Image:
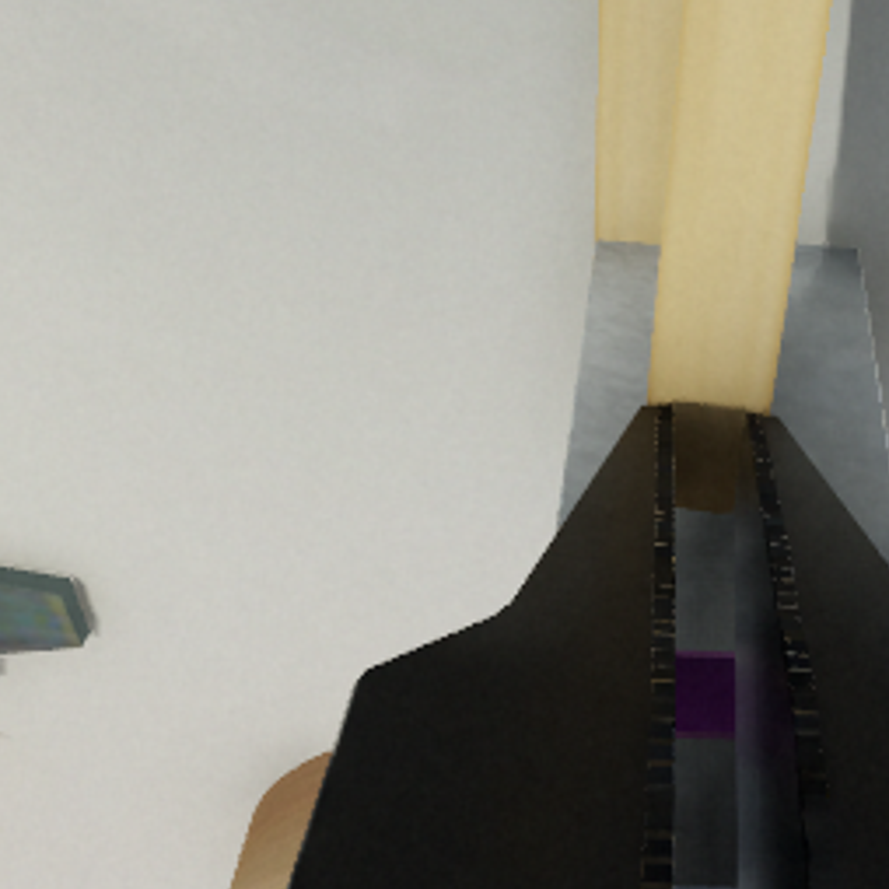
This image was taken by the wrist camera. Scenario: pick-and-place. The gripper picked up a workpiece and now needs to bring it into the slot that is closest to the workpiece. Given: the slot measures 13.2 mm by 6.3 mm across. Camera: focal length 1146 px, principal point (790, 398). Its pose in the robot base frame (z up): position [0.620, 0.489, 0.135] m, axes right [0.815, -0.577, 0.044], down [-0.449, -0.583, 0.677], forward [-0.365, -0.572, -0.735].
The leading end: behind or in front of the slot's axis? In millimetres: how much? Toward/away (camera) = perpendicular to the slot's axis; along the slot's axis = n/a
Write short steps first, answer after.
Leading end at (697, 504), slot at (724, 694)
Gap along the axis ≈ 9.2 mm
Pushed straight in, it lands at (687, 582)
Its miss has a component of 106.2 px away from the viewer
Scale that way ≈ 10.89 px/mm
Offset = 106.2 / 10.89 = 9.8 mm
Answer: 9.8 mm behind
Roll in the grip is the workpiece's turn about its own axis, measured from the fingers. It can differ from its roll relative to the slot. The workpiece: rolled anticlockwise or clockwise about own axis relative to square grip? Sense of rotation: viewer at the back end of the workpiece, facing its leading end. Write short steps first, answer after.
Across its leading end, its midline runs from (643, 496) to (750, 511)
Square in the fingers, that would run from (642, 500) to (750, 508)
So it's rolled about 7° clockwise
Answer: clockwise
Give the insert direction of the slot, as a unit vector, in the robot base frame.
[-0.68, -0.73, 0.00]
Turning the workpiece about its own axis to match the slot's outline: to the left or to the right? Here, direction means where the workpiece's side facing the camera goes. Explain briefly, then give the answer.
Across its leading end, its midline runs from (643, 496) to (750, 511)
Matched to the slot, that would run from (642, 500) to (750, 508)
So it's rolled about 7° to the left
Answer: right
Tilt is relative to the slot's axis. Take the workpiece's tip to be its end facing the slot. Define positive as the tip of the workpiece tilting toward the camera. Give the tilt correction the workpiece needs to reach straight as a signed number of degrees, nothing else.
-14
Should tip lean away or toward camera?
away
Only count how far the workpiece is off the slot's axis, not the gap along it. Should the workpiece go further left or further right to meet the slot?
right
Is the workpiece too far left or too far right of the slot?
left
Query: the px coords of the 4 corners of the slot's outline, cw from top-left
(635, 654), (811, 661), (816, 735), (630, 729)
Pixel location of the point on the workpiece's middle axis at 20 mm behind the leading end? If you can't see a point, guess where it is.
(727, 251)
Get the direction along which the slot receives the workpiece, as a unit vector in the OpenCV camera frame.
[-0.13, 0.73, 0.67]
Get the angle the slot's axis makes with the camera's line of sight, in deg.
33
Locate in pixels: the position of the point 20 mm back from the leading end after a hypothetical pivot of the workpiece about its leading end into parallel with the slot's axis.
(722, 287)
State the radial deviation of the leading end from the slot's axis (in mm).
10.5
